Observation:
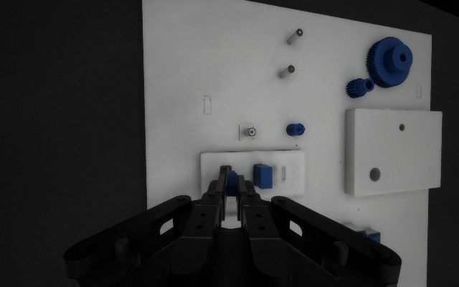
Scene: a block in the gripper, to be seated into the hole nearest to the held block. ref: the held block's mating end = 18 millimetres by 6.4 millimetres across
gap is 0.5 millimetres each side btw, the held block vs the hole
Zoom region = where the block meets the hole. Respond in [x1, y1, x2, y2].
[180, 110, 280, 210]
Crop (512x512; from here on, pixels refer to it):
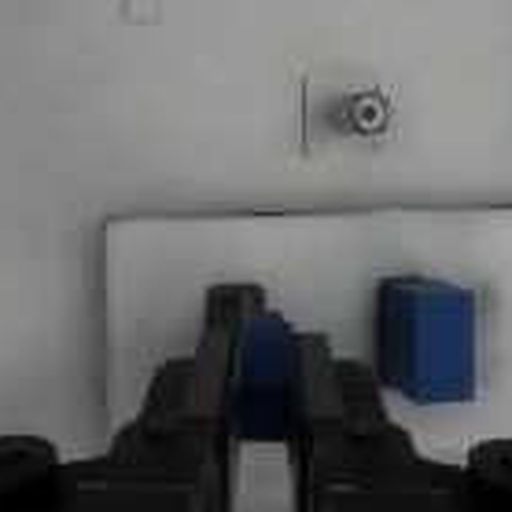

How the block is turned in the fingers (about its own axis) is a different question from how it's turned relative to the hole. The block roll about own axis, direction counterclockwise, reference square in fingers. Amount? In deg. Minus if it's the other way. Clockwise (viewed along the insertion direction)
-1.7

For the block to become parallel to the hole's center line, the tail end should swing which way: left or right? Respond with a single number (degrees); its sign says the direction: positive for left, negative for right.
-14.2

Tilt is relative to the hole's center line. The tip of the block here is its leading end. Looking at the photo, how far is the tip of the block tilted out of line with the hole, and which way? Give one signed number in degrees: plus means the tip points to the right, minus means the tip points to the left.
14.2°

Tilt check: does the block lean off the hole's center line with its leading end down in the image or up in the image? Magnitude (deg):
up, 8.1°

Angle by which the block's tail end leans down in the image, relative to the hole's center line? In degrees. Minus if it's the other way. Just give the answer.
8.1

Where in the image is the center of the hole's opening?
(236, 343)

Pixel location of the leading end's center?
(264, 354)

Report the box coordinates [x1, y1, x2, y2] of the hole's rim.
[216, 294, 255, 393]

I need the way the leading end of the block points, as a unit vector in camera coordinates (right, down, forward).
[0.01, -0.17, 0.99]

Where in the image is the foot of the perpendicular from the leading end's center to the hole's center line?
(239, 347)

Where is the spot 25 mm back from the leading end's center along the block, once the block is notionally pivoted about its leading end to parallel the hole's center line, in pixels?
(301, 388)

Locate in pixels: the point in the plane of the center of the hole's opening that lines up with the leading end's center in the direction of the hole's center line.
(260, 350)
